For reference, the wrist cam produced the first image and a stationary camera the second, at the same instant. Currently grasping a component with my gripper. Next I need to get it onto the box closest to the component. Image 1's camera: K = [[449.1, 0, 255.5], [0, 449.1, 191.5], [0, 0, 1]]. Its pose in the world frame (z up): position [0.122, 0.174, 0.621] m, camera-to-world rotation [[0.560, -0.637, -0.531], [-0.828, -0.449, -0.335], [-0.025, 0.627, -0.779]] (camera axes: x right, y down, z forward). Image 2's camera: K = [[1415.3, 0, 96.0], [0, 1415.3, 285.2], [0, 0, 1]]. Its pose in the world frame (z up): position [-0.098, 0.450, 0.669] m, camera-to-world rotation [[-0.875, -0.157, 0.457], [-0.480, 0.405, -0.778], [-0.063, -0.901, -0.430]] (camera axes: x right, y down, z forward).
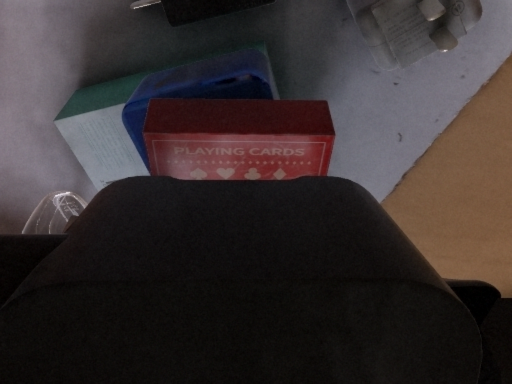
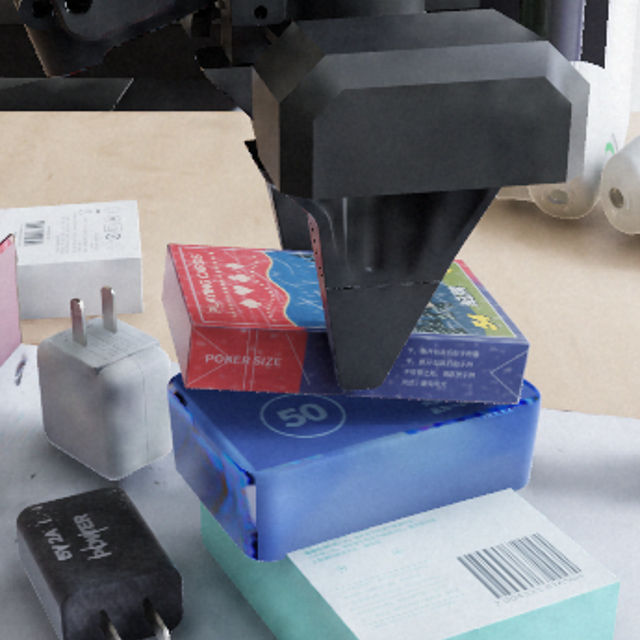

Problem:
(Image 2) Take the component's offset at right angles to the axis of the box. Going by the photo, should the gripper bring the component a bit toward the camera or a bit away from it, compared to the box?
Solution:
A bit toward the camera, 5 mm.
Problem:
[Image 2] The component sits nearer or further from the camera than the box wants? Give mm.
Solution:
Further, 5 mm.
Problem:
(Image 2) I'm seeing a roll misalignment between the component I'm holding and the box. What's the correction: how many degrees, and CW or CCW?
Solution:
17° CCW
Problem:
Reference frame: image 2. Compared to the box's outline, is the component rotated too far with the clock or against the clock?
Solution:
with
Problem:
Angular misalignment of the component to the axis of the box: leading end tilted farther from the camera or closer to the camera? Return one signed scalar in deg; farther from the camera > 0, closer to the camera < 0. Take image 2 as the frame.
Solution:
-5
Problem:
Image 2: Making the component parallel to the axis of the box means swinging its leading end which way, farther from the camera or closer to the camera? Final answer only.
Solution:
farther
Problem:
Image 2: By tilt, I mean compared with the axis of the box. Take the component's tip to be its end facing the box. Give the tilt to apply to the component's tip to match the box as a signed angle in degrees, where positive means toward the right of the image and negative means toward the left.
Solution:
+8°
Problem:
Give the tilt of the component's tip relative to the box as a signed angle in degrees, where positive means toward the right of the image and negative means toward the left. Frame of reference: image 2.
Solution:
-8°
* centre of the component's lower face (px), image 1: (238, 189)
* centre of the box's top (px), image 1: (225, 184)
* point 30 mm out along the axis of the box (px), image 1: (218, 234)
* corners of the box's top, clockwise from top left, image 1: (112, 108), (265, 69), (314, 246), (196, 266)
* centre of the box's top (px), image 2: (350, 384)
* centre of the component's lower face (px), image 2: (329, 349)
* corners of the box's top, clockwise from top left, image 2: (157, 375), (431, 307), (555, 395), (250, 478)
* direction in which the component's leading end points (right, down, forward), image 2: [-0.08, 0.93, 0.37]
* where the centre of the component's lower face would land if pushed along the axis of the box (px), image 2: (329, 375)
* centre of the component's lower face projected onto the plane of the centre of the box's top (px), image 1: (239, 176)
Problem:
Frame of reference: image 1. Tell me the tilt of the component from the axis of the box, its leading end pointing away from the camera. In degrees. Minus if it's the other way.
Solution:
-8
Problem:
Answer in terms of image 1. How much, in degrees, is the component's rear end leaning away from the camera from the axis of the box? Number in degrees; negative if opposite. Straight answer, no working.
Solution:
8
